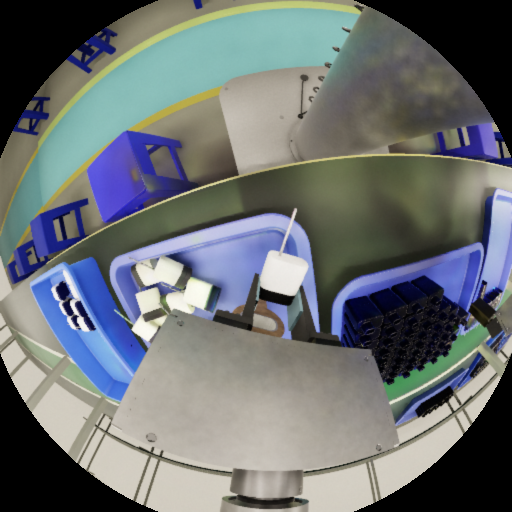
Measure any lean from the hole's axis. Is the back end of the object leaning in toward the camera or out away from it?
toward
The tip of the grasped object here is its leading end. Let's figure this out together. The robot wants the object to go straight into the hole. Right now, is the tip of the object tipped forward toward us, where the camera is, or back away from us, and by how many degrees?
Back away from us, 6 degrees.
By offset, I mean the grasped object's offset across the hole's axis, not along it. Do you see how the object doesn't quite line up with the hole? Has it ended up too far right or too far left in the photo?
It's ended up too far right.
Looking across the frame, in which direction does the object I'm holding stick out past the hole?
To the right.
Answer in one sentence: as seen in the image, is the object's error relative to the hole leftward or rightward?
Its error is rightward.
